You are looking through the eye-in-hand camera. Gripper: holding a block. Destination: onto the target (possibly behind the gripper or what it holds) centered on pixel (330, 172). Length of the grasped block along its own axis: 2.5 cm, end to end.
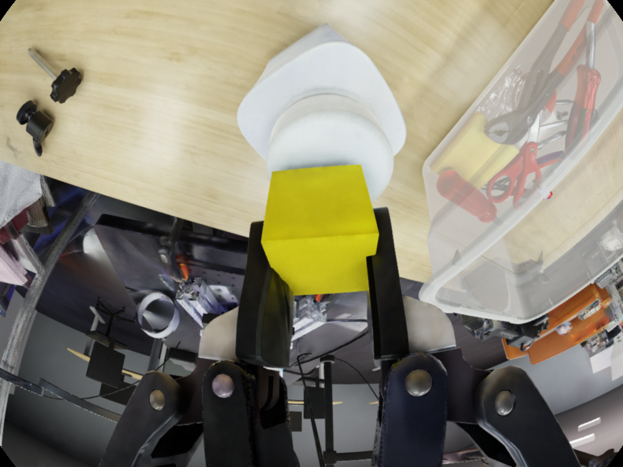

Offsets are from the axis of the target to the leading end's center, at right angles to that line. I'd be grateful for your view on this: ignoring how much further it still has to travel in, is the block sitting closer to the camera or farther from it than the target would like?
farther

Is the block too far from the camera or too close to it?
Too far from the camera, by 7 mm.

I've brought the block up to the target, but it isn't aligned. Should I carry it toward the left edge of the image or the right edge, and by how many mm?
The right edge, 4 mm

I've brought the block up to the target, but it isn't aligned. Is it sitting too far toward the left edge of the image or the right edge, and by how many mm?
The left edge, 4 mm

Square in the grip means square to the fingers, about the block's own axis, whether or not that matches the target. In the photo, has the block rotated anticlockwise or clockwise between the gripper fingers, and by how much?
It has rotated 6° clockwise between the fingers.
